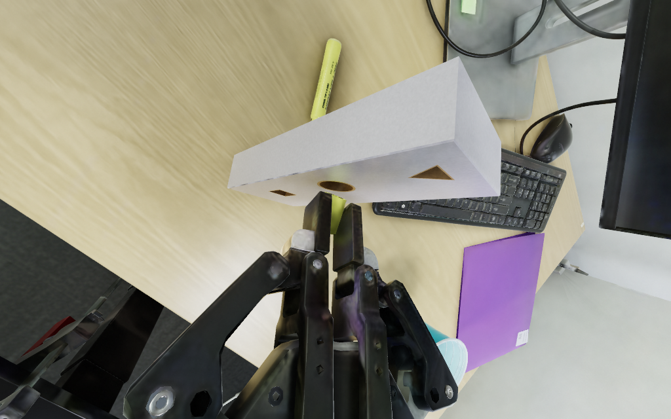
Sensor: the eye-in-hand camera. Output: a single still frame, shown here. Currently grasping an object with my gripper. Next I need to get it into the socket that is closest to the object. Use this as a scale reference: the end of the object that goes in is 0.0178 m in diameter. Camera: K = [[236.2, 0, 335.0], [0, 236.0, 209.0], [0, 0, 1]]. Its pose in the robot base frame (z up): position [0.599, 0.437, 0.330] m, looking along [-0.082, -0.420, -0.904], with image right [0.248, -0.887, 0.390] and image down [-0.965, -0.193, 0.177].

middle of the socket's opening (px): (336, 186)
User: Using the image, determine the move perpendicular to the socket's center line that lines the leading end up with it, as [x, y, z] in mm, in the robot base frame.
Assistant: [-1.1, -1.3, -4.0]
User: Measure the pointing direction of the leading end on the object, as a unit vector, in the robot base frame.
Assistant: [0.99, -0.11, 0.07]
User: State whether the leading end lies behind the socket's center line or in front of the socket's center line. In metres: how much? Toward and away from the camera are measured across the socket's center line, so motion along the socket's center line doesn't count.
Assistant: Hard to tell from this view: somewhere between 0.012 m in front and 0.001 m in front. A closer look or another angle would help.
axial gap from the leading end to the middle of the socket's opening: 0.007 m
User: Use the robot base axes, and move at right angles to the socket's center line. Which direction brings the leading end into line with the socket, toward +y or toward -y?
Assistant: -y
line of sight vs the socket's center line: 75 deg
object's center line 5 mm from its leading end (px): (332, 203)
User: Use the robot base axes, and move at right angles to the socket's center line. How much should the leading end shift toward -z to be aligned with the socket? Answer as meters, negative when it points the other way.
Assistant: +0.004
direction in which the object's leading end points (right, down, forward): [0.37, -0.92, -0.10]
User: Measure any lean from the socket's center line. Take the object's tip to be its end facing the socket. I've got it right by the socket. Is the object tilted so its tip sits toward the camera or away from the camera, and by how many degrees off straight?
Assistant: Tip toward the camera, 15°
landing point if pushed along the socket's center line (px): (337, 184)
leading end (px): (335, 195)
